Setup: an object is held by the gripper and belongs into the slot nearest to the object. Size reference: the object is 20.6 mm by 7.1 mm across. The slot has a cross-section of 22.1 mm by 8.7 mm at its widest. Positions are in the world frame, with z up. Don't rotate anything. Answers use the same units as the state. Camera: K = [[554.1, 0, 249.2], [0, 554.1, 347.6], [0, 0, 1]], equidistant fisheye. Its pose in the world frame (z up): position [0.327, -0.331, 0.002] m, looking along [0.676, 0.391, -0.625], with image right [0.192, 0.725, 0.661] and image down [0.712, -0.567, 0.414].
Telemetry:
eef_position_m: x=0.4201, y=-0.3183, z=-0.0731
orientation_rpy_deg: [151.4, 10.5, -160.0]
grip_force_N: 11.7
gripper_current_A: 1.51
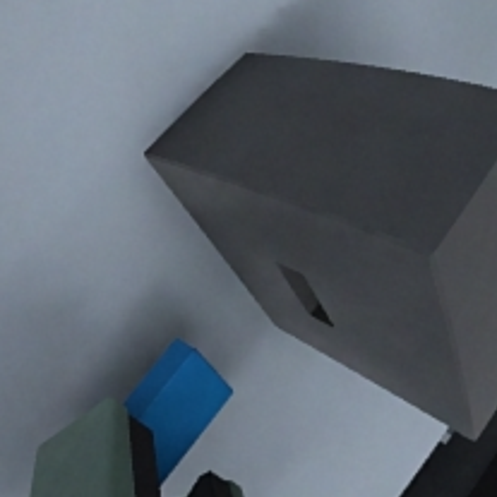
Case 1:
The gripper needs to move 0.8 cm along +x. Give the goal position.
x=0.4281, y=-0.3183, z=-0.0731

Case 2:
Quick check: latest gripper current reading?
1.51 A
